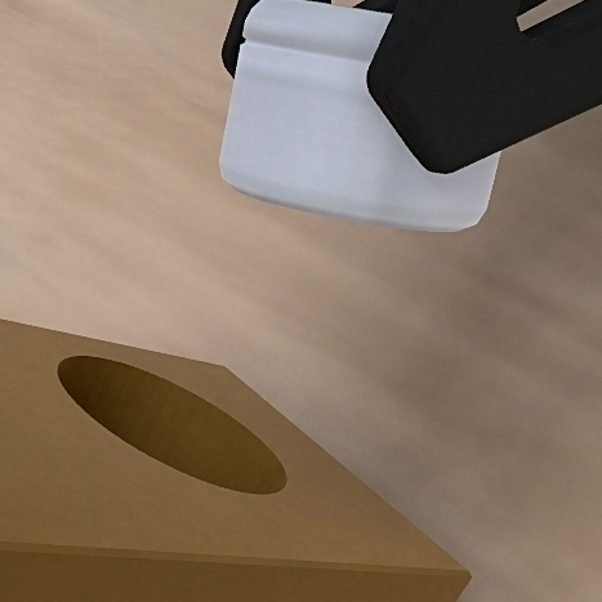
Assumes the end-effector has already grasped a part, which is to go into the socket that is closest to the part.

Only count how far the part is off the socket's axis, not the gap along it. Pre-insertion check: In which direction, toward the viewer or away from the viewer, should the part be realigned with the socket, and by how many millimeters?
Away from the viewer, 5.3 mm
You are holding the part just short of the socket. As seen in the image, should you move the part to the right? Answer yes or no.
No
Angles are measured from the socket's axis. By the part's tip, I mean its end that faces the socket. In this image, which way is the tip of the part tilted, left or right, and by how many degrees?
Right, 17 degrees
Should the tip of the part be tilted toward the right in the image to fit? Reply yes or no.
no
